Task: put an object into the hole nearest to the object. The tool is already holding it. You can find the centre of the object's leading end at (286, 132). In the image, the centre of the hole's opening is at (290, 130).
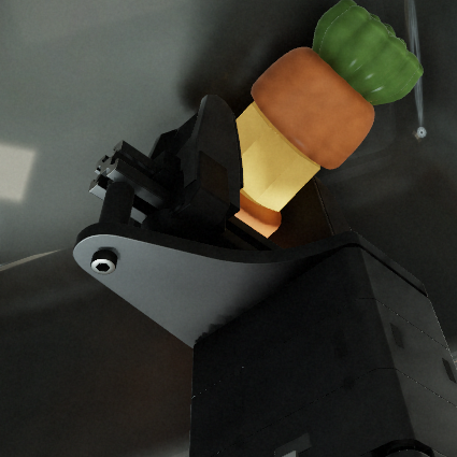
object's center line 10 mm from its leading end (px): (265, 155)
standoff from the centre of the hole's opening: 2 mm
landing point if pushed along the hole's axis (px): (290, 128)
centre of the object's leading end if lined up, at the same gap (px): (286, 134)
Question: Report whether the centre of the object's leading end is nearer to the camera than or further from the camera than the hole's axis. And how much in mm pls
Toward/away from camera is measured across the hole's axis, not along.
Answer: 2 mm further
